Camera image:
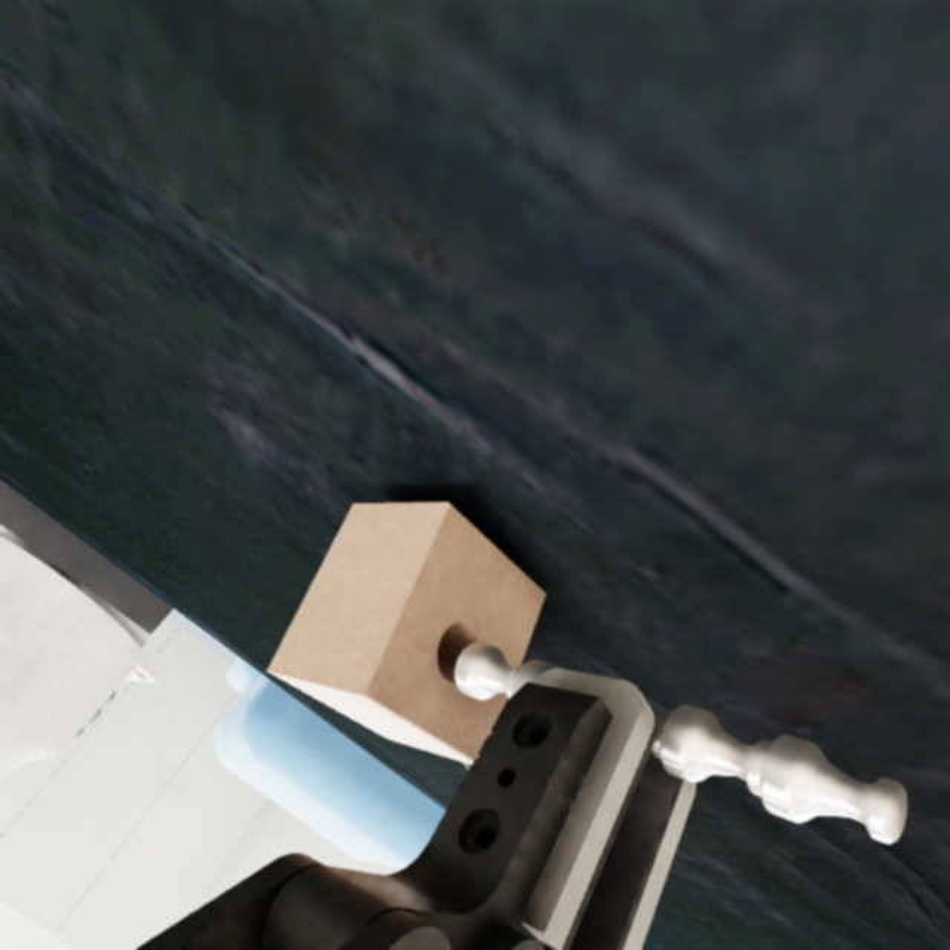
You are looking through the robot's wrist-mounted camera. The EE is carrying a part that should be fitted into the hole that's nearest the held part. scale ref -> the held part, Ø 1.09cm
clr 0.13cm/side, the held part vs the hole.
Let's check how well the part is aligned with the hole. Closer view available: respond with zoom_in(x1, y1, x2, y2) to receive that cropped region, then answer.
zoom_in(350, 510, 580, 740)
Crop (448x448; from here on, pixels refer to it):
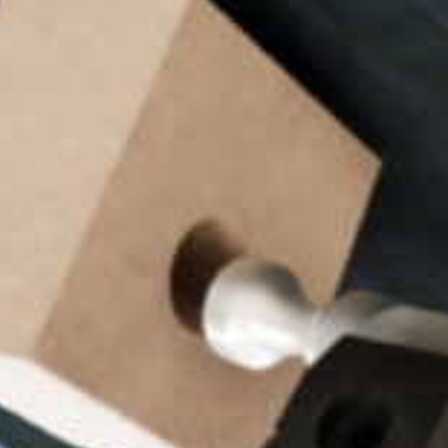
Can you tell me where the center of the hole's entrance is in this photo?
(210, 276)
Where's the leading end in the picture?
(240, 307)
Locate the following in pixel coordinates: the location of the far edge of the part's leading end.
(275, 313)
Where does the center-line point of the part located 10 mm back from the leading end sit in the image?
(306, 329)
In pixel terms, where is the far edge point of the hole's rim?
(247, 283)
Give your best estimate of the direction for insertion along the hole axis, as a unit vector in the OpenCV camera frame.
[-0.74, 0.03, 0.67]
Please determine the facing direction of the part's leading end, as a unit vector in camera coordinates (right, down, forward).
[-0.67, -0.04, 0.74]
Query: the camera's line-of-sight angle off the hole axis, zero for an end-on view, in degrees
48°
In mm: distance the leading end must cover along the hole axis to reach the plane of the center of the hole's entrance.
12.8 mm
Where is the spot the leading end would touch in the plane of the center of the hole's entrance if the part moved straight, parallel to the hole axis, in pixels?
(155, 291)
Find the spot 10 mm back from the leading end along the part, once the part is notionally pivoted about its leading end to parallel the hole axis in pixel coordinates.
(313, 320)
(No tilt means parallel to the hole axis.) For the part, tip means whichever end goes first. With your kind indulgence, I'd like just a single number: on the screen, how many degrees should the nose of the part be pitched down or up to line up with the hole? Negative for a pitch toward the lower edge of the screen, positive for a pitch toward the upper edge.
-6°
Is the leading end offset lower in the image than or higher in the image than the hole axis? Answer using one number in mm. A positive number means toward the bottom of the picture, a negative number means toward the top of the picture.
2.7
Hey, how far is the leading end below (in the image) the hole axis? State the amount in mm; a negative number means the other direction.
2.7
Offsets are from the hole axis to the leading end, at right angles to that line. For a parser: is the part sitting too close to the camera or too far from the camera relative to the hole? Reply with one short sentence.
It is too close to the camera.
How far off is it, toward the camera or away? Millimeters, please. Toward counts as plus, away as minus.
+8.5 mm
